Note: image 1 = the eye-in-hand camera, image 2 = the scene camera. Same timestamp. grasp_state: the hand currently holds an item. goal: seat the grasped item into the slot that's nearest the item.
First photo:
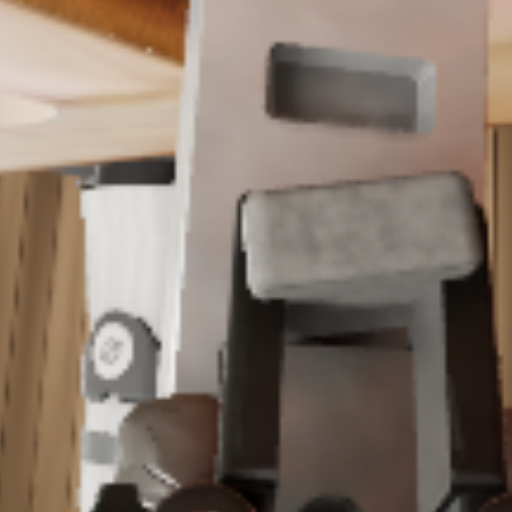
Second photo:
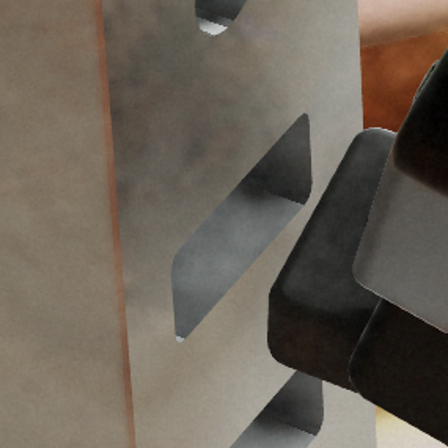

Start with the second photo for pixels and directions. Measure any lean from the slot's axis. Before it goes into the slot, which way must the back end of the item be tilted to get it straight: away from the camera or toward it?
The back end must be tilted 11° toward the camera.
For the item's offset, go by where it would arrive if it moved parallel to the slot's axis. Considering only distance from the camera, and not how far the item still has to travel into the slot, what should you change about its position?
Move it closer to the camera
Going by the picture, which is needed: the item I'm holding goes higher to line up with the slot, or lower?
lower
